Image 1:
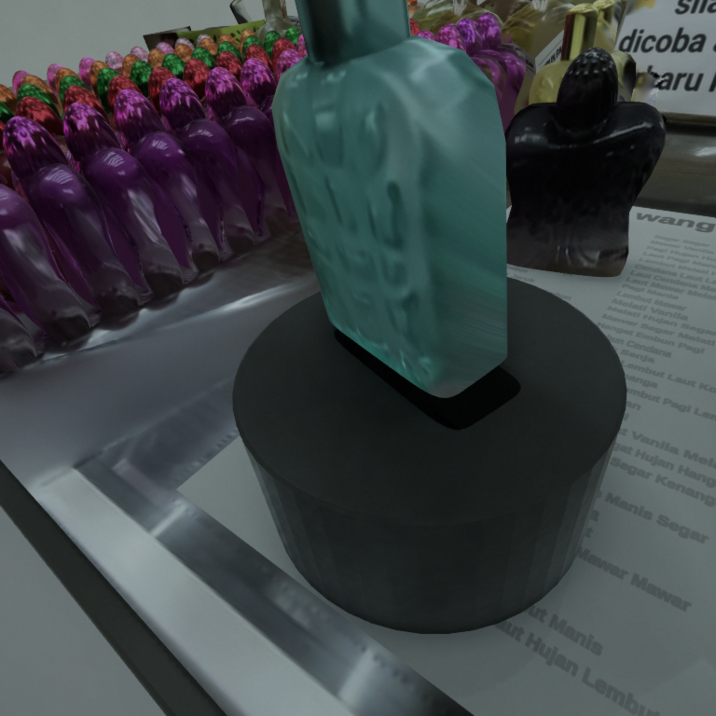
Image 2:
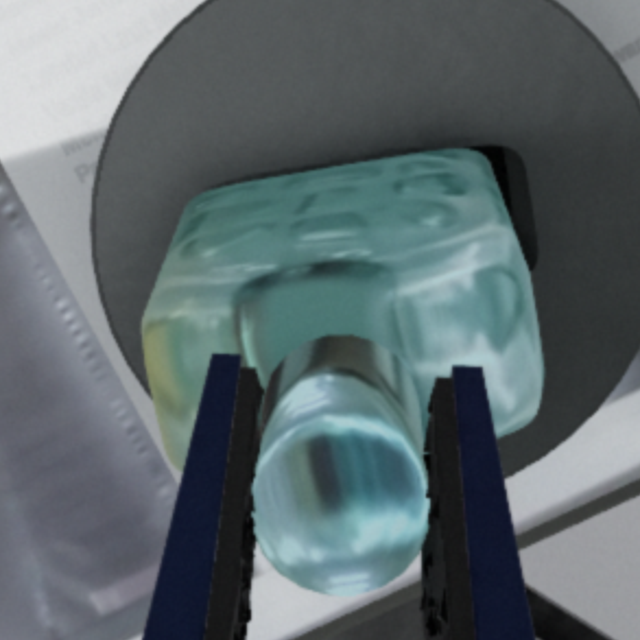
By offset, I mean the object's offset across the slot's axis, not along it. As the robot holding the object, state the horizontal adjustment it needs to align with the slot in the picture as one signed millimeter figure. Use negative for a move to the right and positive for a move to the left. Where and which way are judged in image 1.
-2.3 mm

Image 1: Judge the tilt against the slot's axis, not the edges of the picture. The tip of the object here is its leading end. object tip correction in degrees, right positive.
-5

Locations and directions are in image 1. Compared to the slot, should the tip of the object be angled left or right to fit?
Left.

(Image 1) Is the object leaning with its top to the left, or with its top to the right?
Top to the left

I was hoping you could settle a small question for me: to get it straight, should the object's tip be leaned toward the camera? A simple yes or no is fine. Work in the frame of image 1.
Yes

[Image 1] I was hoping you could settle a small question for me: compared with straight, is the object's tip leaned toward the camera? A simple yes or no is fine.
No

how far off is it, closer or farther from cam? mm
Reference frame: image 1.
farther, 6.3 mm

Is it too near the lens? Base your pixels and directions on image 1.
No

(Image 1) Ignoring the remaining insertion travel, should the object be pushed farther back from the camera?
No.
